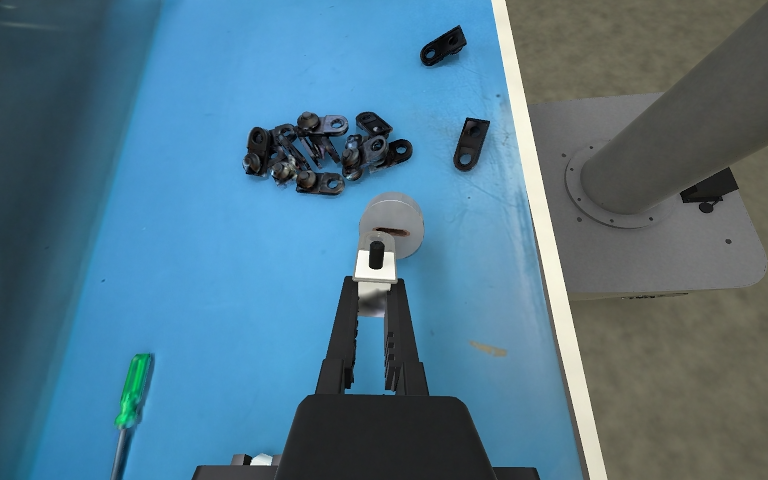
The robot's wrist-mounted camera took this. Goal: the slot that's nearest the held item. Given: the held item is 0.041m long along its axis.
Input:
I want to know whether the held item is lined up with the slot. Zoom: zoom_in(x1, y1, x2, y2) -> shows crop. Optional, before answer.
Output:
zoom_in(300, 140, 460, 300)
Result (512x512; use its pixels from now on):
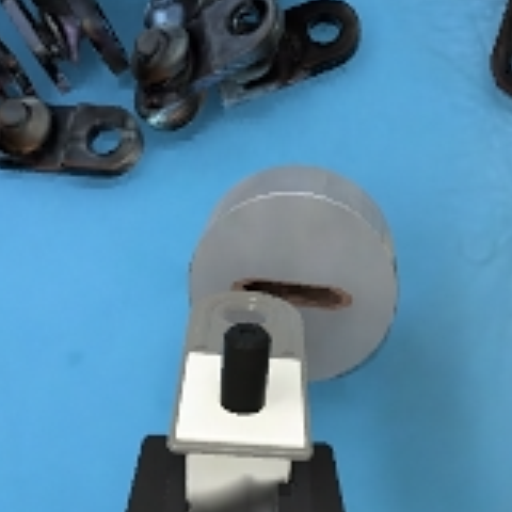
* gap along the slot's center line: 23 mm
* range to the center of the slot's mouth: 16.0 cm
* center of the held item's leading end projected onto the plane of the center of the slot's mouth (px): (260, 239)
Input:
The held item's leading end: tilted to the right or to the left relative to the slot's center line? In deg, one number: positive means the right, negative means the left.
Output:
-5
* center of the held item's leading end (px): (246, 293)
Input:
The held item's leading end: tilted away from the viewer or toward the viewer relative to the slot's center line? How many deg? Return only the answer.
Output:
toward, 1 deg
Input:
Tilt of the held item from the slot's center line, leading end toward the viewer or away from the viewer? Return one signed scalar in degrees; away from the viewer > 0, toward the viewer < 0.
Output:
-1
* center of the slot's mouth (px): (291, 294)
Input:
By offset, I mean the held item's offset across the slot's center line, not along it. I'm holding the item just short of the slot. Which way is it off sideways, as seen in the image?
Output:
Left.
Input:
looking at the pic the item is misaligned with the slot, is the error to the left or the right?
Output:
to the left
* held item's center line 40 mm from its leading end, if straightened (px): (210, 437)
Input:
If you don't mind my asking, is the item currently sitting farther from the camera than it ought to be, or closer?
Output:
closer
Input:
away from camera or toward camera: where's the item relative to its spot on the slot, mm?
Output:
toward camera, 10 mm
